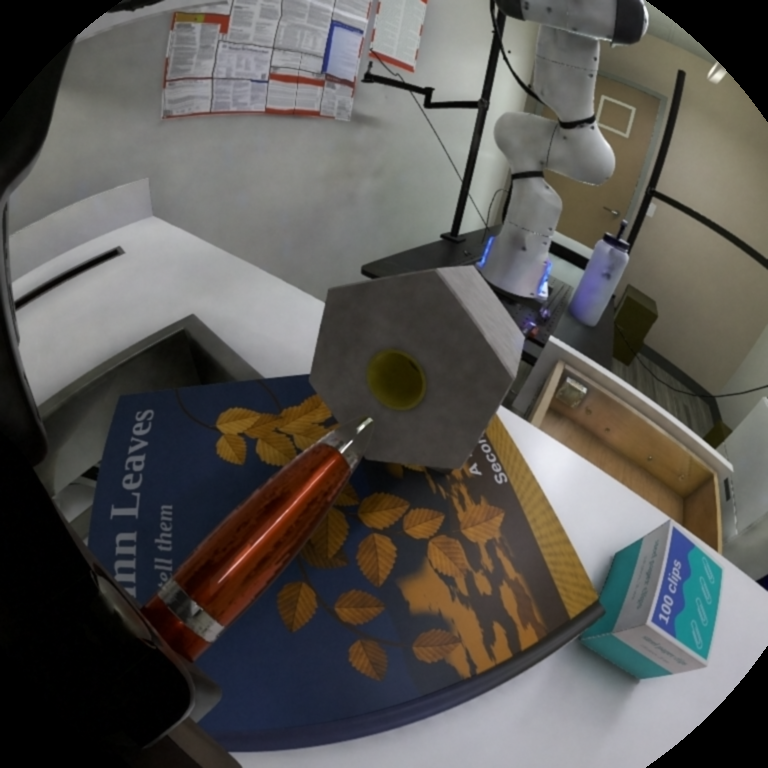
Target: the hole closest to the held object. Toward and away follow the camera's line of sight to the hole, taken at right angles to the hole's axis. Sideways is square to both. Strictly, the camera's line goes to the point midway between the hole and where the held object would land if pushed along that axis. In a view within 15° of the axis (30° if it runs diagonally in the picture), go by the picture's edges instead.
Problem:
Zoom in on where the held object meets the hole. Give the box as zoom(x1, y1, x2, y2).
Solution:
zoom(200, 330, 520, 650)
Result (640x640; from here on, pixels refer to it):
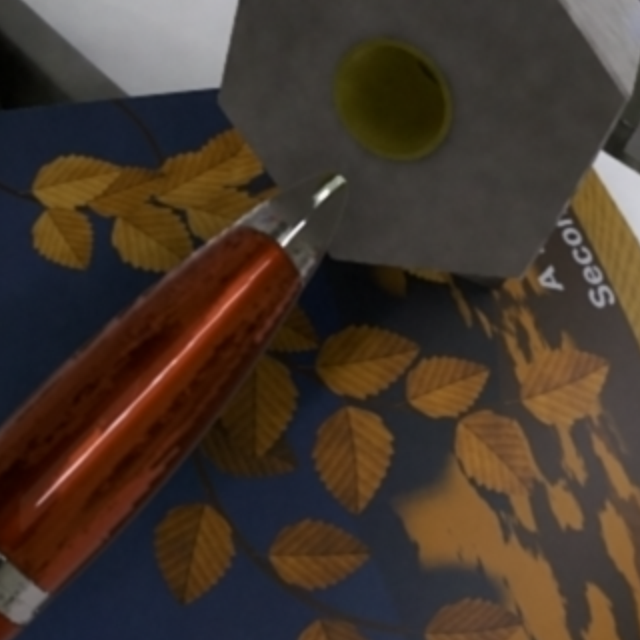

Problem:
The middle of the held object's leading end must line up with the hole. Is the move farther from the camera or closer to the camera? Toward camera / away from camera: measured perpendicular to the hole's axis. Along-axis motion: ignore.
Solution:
closer

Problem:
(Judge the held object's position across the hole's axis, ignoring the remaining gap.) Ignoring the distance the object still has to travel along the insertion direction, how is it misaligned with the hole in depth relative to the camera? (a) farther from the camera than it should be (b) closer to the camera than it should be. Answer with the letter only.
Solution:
a

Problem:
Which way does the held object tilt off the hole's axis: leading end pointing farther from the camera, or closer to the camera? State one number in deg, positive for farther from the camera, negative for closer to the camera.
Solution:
-7

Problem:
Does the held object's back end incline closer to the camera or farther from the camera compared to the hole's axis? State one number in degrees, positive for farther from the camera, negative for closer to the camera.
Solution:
+7

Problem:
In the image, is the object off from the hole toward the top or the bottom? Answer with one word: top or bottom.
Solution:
bottom

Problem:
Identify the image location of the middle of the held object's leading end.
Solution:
(335, 182)

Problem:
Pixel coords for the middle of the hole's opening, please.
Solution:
(390, 101)

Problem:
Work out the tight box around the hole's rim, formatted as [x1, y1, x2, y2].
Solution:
[339, 45, 444, 154]

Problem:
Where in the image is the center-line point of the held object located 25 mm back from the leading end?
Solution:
(202, 326)

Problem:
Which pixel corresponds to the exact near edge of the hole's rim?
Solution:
(428, 67)

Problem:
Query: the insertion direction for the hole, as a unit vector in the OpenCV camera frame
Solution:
[0.45, -0.36, 0.82]

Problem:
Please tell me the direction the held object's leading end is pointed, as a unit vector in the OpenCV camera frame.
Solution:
[0.47, -0.47, 0.74]

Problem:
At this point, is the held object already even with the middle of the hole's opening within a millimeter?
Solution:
no

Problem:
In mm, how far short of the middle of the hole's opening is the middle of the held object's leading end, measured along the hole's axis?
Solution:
13.7 mm

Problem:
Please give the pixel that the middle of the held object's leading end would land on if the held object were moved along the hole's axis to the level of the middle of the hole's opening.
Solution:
(385, 137)
